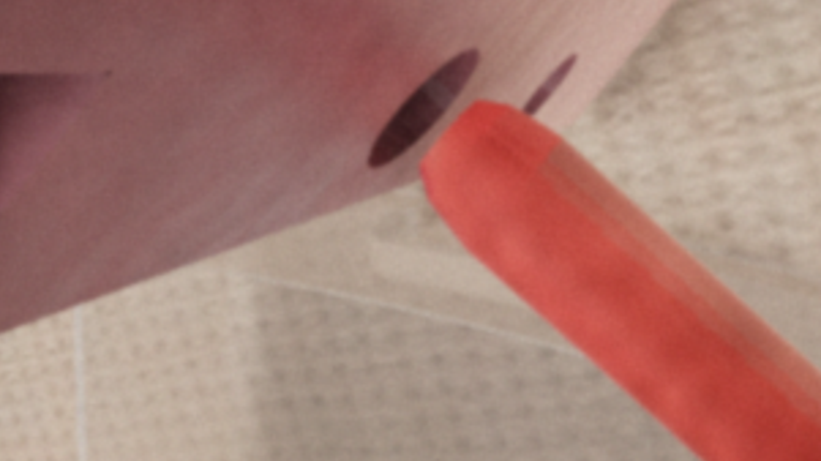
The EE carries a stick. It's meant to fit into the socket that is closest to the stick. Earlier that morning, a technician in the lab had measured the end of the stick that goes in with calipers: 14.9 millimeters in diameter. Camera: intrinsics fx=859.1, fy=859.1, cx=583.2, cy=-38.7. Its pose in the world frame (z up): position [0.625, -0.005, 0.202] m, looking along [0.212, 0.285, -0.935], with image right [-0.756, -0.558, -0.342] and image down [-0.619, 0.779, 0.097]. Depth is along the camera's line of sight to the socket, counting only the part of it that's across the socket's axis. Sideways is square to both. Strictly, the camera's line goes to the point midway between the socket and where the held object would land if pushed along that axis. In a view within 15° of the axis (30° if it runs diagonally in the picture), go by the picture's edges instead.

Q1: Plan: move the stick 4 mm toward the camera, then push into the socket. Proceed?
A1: No. Tilt the stick's rear end 7° toward the camera, pivoting on its leading end. Then make that move, and guide it straight in.

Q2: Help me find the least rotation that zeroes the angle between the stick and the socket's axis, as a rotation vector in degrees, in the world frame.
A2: [0, 6, 4]

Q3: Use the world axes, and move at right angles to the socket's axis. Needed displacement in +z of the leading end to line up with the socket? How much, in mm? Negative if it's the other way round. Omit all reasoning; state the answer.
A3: 3

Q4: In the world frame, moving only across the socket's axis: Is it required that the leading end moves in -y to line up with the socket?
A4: yes
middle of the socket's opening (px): (425, 108)
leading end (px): (449, 131)
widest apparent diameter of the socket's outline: 160 px
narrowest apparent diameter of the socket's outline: 37 px
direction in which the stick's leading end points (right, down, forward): [-0.74, -0.66, 0.10]
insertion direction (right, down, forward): [-0.76, -0.62, 0.21]
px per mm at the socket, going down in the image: 10.2
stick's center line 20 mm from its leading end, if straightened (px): (595, 265)
